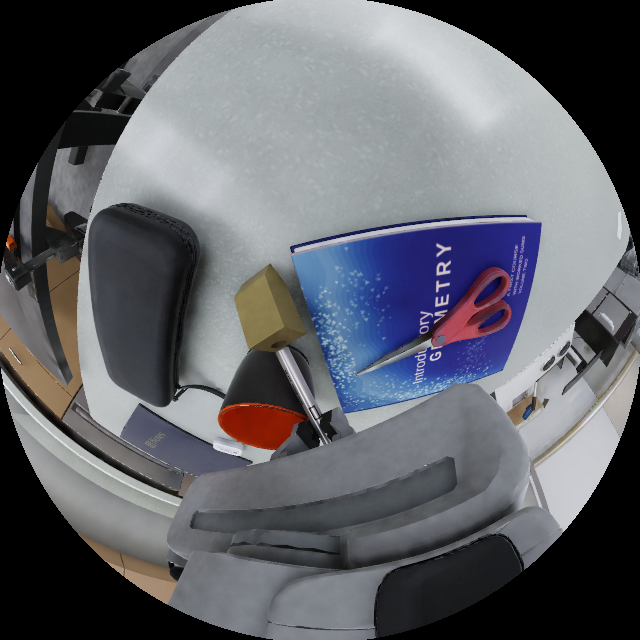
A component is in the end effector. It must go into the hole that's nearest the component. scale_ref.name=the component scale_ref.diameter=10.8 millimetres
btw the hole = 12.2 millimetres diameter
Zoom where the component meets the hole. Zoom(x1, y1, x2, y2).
zoom(240, 300, 340, 400)
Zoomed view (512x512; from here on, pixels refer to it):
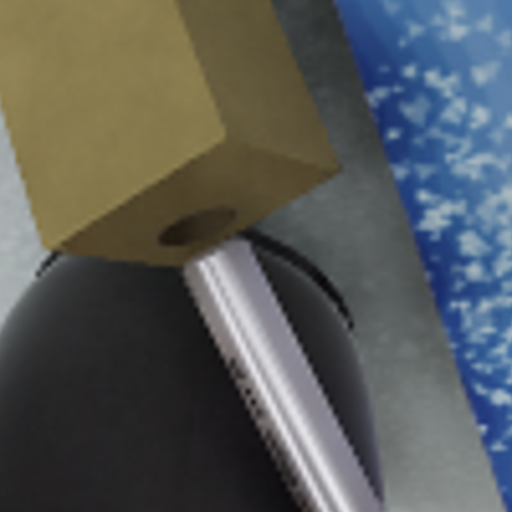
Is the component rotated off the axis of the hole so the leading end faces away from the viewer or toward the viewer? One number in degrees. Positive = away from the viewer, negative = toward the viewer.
-10
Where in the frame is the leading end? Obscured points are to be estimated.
(212, 251)
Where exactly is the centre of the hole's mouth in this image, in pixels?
(197, 227)
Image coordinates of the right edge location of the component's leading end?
(244, 236)
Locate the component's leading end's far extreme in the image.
(213, 256)
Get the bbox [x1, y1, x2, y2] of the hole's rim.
[158, 207, 236, 246]
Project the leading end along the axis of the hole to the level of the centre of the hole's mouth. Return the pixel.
(206, 235)
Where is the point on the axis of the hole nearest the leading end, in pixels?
(204, 244)
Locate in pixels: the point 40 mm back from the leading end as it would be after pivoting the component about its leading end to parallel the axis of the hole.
(313, 502)
